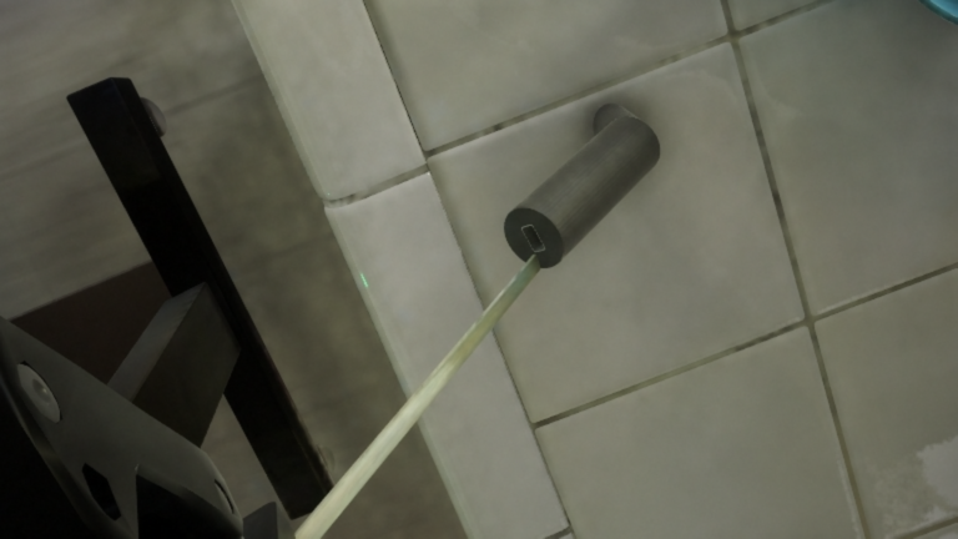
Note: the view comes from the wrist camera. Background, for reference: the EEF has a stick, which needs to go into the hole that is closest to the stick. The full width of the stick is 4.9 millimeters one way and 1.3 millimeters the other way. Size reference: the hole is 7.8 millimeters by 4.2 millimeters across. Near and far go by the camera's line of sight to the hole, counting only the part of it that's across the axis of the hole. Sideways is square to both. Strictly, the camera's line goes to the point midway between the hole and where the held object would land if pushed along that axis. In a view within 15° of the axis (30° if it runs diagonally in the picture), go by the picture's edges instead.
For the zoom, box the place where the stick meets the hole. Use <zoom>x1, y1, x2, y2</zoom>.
<zoom>450, 200, 580, 330</zoom>
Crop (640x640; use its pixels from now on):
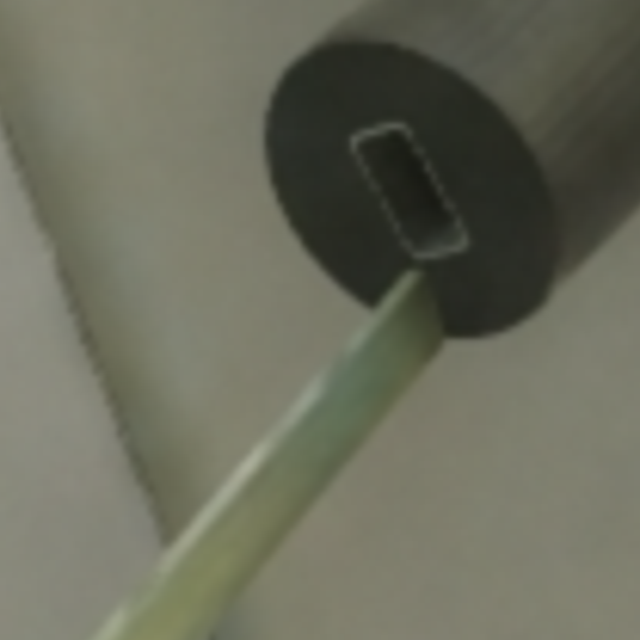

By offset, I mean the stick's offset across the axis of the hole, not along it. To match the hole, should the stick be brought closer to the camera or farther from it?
Closer

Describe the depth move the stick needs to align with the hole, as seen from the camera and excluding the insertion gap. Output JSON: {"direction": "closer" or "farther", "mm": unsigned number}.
{"direction": "closer", "mm": 4}

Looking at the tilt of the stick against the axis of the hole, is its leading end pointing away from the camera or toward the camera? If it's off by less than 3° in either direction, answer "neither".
away

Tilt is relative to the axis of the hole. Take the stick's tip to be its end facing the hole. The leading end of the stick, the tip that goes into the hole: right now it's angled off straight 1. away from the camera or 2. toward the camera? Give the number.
1

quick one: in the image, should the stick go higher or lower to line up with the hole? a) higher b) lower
a

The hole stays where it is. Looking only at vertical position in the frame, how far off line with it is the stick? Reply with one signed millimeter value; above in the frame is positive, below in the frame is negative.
-5 mm

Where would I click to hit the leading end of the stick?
(426, 307)

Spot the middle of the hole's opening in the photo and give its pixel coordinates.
(409, 191)

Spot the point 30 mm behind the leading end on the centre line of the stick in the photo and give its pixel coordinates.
(218, 556)

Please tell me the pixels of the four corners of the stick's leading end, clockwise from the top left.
(405, 269), (426, 267), (447, 344), (427, 346)

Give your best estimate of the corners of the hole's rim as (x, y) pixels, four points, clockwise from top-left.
(350, 141), (403, 126), (467, 242), (415, 256)

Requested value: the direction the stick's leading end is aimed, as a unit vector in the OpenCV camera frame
[0.41, -0.44, 0.80]

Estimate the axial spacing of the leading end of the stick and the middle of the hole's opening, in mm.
1 mm
